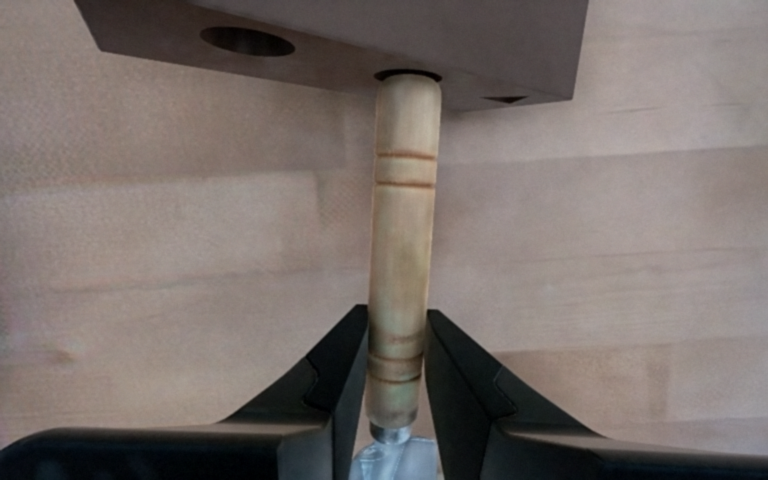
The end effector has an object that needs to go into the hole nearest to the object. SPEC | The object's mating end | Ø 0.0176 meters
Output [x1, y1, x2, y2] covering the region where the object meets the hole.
[210, 20, 500, 310]
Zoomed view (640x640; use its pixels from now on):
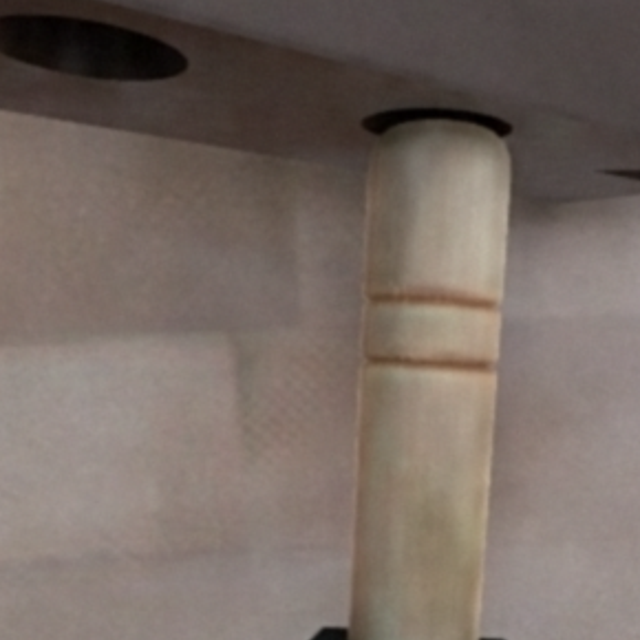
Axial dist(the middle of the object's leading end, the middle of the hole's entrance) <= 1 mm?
yes
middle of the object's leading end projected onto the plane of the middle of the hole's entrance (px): [440, 128]
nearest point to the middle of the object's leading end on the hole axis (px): [436, 131]
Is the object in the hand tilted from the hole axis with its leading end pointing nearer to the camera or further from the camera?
further
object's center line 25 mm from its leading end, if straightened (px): [426, 343]
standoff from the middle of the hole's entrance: 0 mm
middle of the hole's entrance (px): [436, 127]
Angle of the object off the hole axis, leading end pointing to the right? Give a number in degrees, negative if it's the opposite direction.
-1.0
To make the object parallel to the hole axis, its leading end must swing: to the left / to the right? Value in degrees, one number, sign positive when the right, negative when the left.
1.0
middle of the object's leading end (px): [440, 132]
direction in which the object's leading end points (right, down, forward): [0.04, -0.99, -0.14]
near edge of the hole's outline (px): [437, 108]
